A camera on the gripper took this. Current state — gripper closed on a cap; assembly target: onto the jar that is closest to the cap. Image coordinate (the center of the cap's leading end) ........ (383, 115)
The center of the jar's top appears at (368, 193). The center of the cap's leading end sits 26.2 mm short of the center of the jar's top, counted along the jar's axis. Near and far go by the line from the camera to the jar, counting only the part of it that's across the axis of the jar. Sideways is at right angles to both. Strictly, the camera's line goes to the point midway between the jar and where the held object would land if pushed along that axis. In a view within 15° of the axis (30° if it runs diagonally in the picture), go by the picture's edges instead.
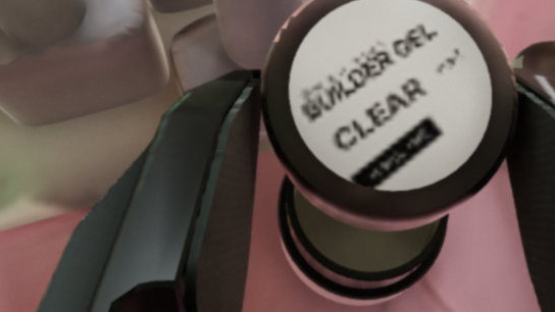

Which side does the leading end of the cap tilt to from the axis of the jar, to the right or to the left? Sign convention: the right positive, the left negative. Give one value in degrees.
0.4
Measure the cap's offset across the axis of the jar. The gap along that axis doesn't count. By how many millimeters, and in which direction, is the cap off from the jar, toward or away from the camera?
6 mm away from the camera
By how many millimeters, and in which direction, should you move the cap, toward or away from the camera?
6 mm toward the camera
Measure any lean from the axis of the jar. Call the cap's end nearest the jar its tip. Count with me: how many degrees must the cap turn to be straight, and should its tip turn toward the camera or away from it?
7.3 degrees, toward the camera.
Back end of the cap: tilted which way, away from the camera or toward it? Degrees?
Toward the camera, 7.3°
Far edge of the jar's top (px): (397, 121)
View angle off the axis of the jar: 15.1 degrees
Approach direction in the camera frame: [-0.08, 0.45, 0.89]
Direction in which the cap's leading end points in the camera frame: [-0.03, 0.35, 0.94]
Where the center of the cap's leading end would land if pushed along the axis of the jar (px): (366, 160)
